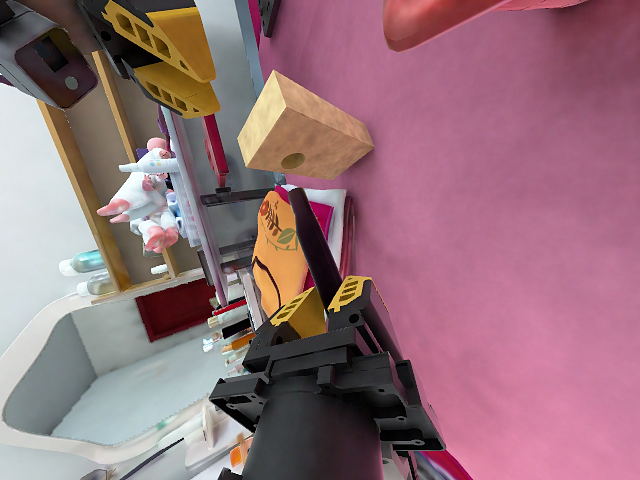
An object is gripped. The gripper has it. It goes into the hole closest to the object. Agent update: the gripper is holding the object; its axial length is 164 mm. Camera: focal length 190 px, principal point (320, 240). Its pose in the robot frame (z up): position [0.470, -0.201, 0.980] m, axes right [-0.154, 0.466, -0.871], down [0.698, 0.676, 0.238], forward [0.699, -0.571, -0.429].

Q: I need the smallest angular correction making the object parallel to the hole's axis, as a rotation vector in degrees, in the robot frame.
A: [1, 0, 0]

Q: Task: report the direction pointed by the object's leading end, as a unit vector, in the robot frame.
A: [-0.51, -0.86, 0.01]

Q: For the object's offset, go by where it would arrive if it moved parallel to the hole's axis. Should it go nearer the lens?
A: Yes

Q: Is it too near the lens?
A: No

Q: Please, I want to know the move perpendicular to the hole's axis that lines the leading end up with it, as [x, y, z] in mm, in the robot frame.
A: [-8.2, 4.8, -3.7]

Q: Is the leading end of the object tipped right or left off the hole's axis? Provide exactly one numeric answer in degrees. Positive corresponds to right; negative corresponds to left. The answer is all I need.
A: -0.8

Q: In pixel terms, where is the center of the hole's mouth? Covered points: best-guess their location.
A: (293, 161)

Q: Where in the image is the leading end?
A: (295, 191)

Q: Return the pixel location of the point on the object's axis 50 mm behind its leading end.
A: (312, 240)

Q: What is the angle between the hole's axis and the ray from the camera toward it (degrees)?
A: 58.6 deg

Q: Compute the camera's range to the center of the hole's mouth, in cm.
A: 19.3 cm

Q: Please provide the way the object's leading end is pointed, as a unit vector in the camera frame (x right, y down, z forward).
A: [-0.34, -0.93, 0.13]

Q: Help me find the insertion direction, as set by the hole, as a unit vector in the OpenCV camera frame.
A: [-0.32, -0.94, 0.14]

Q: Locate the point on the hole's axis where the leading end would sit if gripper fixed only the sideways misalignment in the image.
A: (301, 185)

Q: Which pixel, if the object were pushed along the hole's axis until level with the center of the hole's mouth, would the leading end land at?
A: (287, 167)

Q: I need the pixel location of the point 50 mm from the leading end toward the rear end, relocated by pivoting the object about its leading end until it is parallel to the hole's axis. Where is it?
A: (311, 240)

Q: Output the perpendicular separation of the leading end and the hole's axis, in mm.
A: 10.2 mm
